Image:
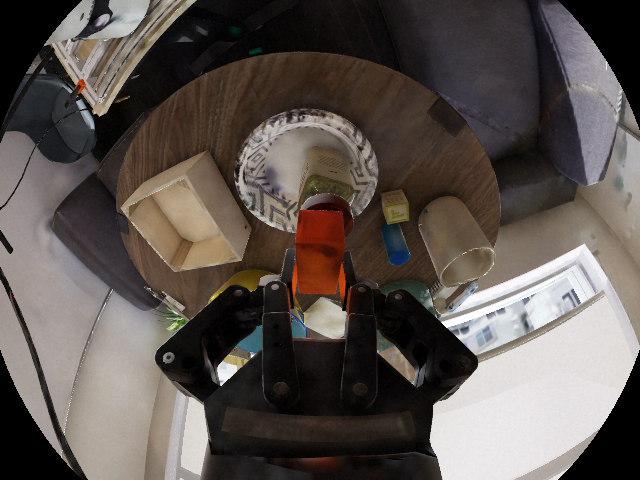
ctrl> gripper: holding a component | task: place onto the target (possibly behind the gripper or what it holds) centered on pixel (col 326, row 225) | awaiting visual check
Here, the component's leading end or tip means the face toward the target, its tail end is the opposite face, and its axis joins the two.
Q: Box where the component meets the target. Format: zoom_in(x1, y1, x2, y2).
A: zoom_in(280, 160, 410, 290)
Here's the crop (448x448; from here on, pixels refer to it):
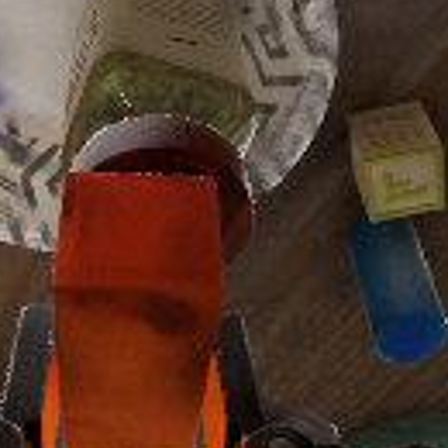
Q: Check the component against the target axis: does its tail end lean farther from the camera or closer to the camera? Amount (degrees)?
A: 5 degrees farther
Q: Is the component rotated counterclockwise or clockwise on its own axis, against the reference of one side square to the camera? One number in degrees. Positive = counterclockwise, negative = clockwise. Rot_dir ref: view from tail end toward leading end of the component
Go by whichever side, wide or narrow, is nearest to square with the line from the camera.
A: -1
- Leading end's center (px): x=134, y=275
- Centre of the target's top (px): x=159, y=224
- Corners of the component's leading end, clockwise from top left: x=64, y=168, x=216, y=174, x=189, y=358, x=72, y=354
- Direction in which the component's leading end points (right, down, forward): [0.01, -0.75, 0.66]
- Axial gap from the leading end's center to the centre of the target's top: 16.9 mm
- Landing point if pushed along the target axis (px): x=135, y=224
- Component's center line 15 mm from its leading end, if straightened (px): x=134, y=327
